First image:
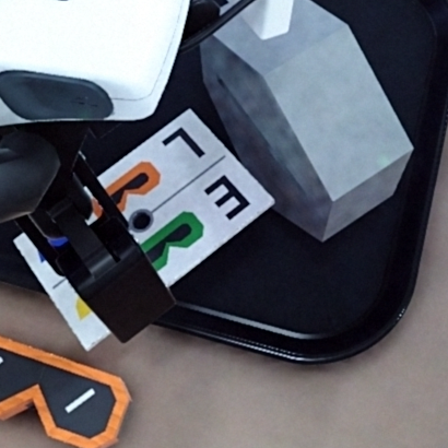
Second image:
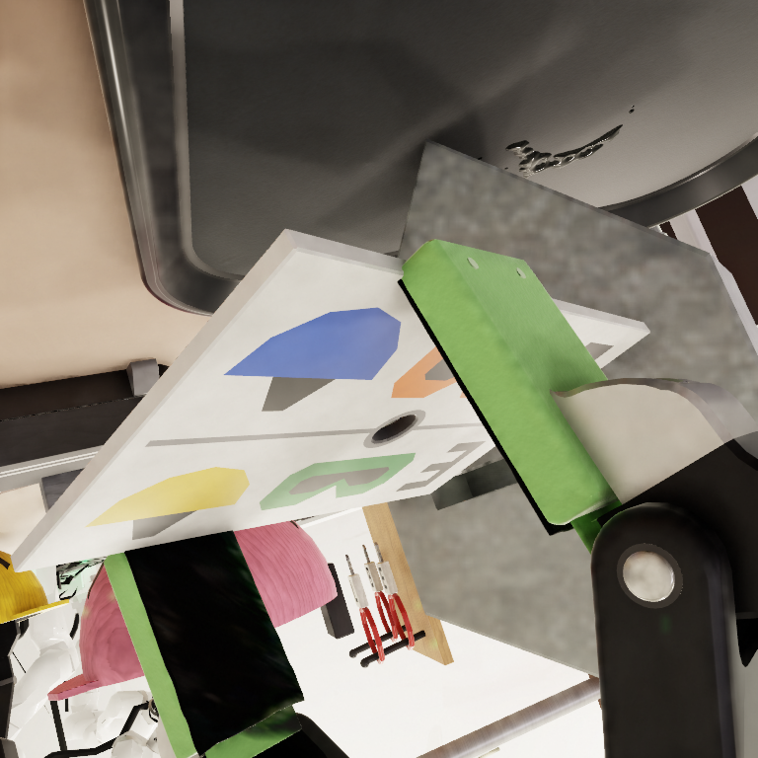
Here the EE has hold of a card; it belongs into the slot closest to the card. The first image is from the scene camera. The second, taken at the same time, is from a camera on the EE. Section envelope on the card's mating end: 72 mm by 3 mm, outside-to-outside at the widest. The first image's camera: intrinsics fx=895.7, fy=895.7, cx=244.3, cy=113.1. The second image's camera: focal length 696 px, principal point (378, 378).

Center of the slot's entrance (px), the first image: (260, 134)
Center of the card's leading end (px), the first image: (230, 153)
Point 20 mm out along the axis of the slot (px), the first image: (226, 156)
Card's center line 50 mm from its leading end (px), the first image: (150, 215)
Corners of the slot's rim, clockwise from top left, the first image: (216, 72), (306, 194), (305, 199), (217, 80)
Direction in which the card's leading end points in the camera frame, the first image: [0.78, -0.59, 0.19]
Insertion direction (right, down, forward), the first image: [0.83, -0.51, 0.23]
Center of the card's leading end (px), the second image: (526, 416)
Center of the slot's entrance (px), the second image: (550, 454)
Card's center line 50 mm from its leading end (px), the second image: (407, 421)
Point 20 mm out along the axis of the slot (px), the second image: (522, 463)
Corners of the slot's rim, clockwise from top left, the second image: (427, 484), (688, 386), (703, 418), (436, 510)
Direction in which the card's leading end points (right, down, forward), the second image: [0.62, 0.02, 0.78]
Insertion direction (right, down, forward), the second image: [0.54, -0.01, 0.84]
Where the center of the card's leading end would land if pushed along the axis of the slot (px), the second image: (547, 413)
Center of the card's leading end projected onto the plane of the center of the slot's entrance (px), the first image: (256, 137)
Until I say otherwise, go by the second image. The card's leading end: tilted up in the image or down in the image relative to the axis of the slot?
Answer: Down
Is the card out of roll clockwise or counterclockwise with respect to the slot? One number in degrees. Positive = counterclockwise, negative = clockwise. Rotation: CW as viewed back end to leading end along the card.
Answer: 13.3
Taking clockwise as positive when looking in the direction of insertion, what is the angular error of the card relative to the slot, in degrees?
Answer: -13.3°
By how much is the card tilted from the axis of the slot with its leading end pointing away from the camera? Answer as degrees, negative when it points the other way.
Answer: -4.8
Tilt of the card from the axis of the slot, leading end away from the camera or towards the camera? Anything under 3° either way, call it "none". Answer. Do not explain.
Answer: Towards
